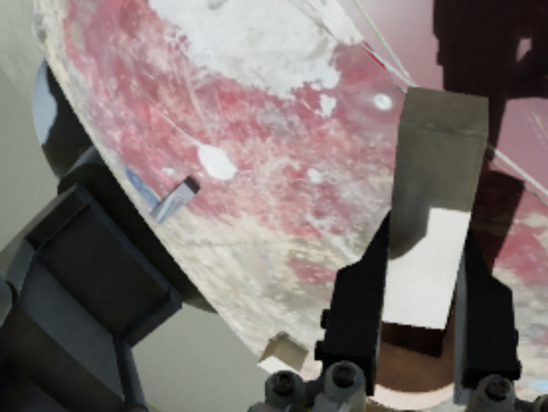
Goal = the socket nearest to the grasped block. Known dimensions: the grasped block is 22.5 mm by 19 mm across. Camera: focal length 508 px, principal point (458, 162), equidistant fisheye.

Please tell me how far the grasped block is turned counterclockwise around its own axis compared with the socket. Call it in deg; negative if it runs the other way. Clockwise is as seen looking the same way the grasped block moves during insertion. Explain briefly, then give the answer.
Across its leading end, its midline runs from (385, 300) to (446, 309)
Matched to the socket, that would run from (386, 297) to (445, 312)
So it's rolled about 9° counterclockwise
So: 9
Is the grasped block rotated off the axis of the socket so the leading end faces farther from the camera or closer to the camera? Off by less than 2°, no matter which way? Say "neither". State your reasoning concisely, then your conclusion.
Leading end at (415, 305)
50 mm back along its center line: (431, 204)
If it were straight, that would be at (426, 241)
The difference has a component of 40.2 px farther from the camera
At about 2.93 px/mm, that's 40.2 / 2.93 = 13.7 mm
Its back end leans asin(13.7 / 50) = 16° that way, so its leading end points closer to the camera
So: closer
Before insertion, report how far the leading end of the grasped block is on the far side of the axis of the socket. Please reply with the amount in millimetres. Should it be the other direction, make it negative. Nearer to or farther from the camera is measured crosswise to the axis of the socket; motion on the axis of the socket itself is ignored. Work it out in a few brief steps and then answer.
Leading end at (415, 305), socket at (412, 319)
Gap along the axis ≈ 4.1 mm
Pushed straight in, it lands at (415, 308)
Its miss has a component of 11.1 px farther from the camera
Scale that way ≈ 2.47 px/mm
Offset = 11.1 / 2.47 = 4.5 mm
So: 4.5
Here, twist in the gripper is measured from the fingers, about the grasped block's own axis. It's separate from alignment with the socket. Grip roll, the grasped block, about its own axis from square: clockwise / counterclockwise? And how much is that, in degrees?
clockwise, 3°
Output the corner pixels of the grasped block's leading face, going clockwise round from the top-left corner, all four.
(389, 281), (447, 289), (444, 329), (382, 321)
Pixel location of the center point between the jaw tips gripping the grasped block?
(427, 218)
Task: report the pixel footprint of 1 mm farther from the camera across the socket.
2.5
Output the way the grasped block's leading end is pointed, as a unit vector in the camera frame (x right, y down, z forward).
[-0.15, 0.79, 0.59]
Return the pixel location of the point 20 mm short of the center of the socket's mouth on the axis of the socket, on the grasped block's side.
(415, 300)
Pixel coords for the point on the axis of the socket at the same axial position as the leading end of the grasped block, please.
(413, 316)
